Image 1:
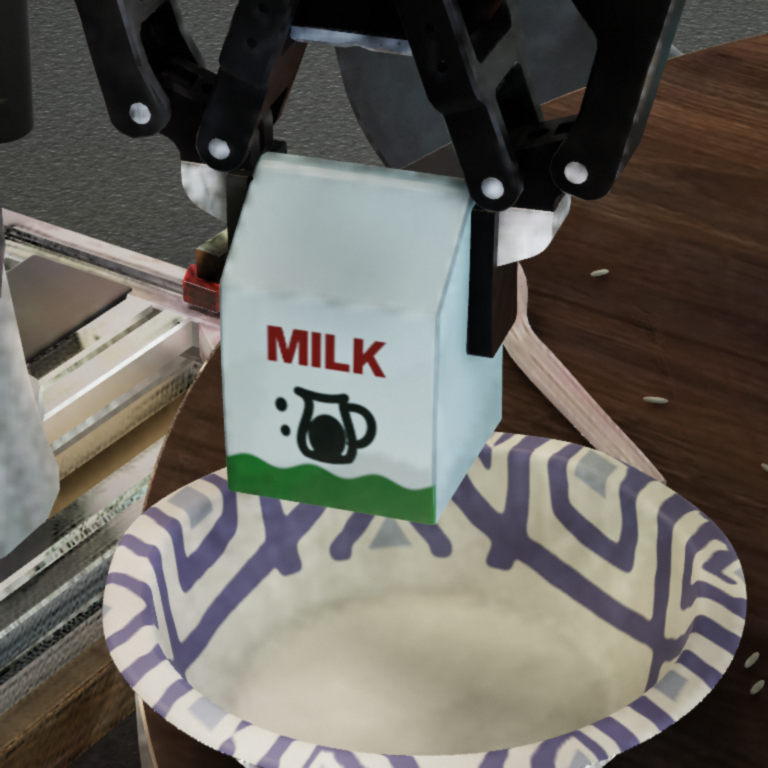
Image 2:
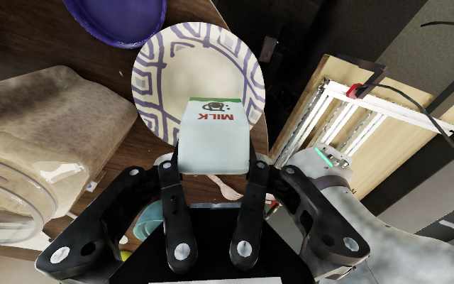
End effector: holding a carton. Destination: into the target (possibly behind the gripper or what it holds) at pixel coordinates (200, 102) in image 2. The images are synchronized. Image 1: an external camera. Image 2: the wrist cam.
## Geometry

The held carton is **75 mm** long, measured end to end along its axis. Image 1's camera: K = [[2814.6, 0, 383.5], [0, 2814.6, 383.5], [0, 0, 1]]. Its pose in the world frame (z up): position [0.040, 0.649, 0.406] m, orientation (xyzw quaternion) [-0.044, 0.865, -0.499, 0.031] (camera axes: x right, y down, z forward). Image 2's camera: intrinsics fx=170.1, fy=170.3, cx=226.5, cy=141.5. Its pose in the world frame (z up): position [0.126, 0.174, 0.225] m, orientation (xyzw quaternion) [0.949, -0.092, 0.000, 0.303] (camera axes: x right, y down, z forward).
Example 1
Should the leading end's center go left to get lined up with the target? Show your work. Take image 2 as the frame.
Leading end at (215, 119), target at (200, 102)
Gap along the axis ≈ 27.2 mm
Pushed straight in, it lands at (215, 109)
Its miss has a component of 15.1 px right
Scale that way ≈ 0.85 px/mm
Offset = 15.1 / 0.85 = 17.8 mm
Answer: Yes
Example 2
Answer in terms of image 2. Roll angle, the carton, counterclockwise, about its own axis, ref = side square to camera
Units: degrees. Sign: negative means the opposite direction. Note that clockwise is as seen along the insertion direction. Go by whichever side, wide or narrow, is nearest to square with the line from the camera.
-1
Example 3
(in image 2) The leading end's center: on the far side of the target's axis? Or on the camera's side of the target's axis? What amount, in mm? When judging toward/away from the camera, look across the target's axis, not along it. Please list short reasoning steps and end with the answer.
Image 2: leading end at (215, 119), target at (200, 102)
Image 1: leading end at (366, 457), target at (424, 586)
Let g be the gap along the axis, d the offset away from image 2's camera, and s the offset to the right in image 2
s ≈ 17.8 mm
In image 2 it looks 15.0 mm out along the axis: 0.38 g + 0.92 d - 0.1 s = 15.0
In image 1 it looks 30.1 mm out along the axis: 0.83 g + 0.51 d + 0.23 s = 30.1
Solving: g = 27.0 mm, d = 7.1 mm
Answer: 7.1 mm to the far side
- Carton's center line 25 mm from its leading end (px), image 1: (365, 364)
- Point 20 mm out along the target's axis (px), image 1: (424, 514)
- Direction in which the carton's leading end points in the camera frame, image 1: [0.00, 0.87, 0.49]
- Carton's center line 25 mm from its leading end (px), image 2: (215, 132)
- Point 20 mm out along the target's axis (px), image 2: (199, 109)
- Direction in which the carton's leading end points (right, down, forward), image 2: [-0.05, -0.58, 0.81]
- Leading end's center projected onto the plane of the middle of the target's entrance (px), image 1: (368, 554)
